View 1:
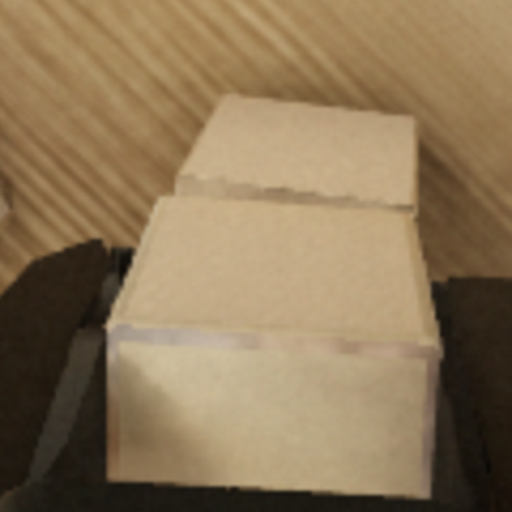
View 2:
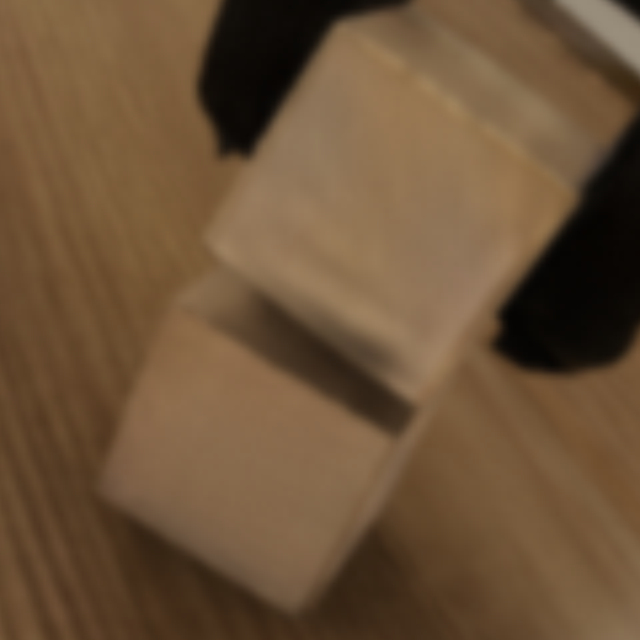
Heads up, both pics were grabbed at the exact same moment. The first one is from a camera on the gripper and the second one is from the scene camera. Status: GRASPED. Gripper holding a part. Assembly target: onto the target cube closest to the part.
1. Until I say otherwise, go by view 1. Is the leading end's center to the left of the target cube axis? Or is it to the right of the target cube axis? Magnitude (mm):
right, 0.3 mm

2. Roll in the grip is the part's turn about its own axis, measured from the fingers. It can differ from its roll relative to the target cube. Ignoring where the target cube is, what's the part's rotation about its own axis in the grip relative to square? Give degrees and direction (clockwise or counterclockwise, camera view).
2° clockwise

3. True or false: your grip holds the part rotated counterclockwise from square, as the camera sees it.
False

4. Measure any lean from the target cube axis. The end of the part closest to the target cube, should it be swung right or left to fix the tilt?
It should be swung right.

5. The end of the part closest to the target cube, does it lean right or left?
It leans left.

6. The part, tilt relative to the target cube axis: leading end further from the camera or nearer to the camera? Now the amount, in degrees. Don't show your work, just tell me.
further, 5 degrees

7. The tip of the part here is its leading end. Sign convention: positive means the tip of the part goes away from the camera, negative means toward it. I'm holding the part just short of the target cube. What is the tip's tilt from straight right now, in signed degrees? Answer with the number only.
5
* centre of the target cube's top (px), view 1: (285, 294)
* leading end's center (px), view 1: (281, 321)
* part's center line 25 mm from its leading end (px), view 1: (271, 458)
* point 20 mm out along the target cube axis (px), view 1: (259, 396)
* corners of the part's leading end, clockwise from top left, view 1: (158, 192), (421, 211), (401, 446), (148, 425)
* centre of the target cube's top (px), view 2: (329, 323)
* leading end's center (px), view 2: (348, 288)
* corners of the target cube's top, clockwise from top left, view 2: (168, 298), (275, 226), (470, 346), (398, 440)
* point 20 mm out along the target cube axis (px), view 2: (401, 180)
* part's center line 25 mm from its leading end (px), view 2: (467, 113)
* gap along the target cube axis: 5.4 mm
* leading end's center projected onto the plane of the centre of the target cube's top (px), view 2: (330, 325)
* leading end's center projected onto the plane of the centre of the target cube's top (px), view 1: (287, 297)

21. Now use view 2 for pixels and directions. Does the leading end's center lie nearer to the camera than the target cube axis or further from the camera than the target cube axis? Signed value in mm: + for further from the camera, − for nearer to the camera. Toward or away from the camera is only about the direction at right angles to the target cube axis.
-0.5

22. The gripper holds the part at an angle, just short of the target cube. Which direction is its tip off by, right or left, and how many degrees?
Left, 6 degrees

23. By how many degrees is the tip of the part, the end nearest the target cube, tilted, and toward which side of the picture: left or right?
6° to the left
